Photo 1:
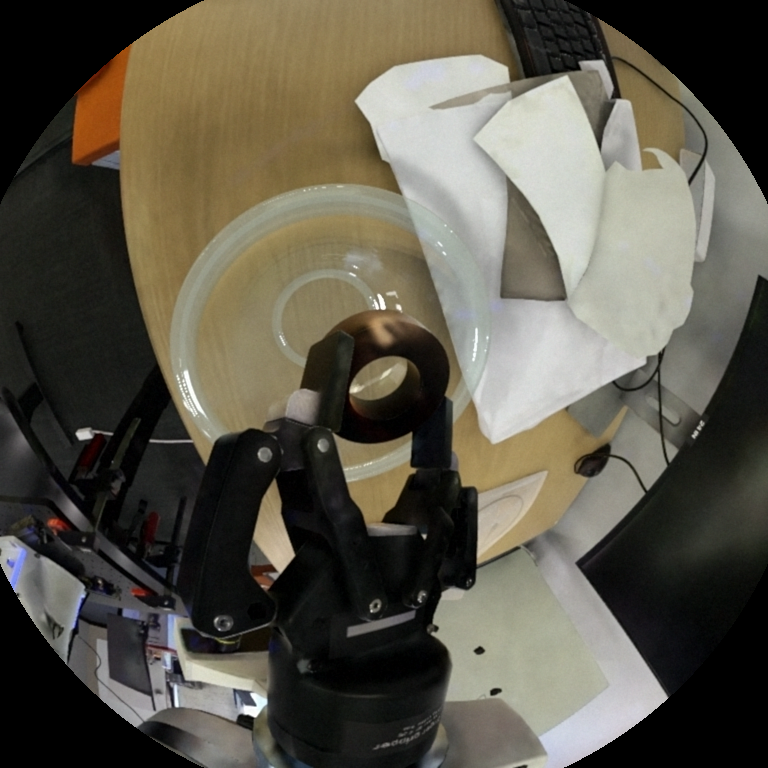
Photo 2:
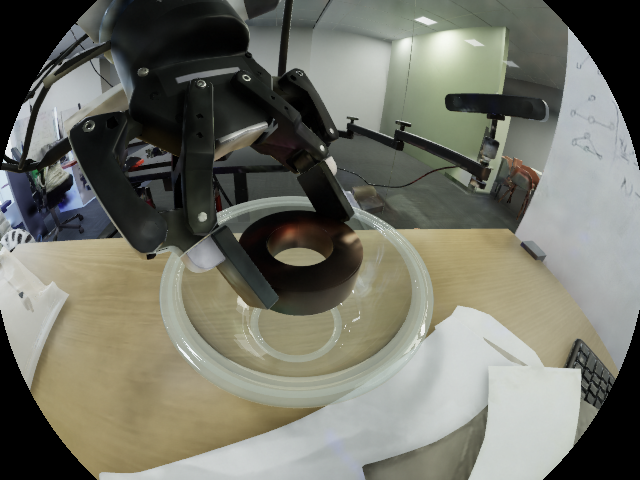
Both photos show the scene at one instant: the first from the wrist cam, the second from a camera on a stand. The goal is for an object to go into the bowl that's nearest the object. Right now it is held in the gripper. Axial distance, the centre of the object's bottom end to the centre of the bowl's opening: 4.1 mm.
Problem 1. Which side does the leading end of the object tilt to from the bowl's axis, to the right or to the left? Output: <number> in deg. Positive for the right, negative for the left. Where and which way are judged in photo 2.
0

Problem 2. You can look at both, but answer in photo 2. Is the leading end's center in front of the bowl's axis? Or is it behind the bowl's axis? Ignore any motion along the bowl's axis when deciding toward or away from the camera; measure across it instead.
In front

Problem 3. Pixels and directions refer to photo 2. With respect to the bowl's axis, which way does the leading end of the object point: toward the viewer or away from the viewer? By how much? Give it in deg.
Away, 1°
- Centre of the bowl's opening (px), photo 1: [343, 371]
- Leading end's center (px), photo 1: [374, 370]
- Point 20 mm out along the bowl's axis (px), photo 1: [351, 392]
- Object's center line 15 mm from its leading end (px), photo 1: [384, 386]
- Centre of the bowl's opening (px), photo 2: [297, 255]
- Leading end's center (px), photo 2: [299, 267]
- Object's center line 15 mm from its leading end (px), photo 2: [300, 247]
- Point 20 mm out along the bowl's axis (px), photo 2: [298, 229]
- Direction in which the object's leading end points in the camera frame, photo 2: [-0.08, 0.79, 0.61]
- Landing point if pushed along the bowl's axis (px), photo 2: [299, 272]
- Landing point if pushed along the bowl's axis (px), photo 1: [372, 367]

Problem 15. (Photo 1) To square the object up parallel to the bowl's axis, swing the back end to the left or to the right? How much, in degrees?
Left, 1°
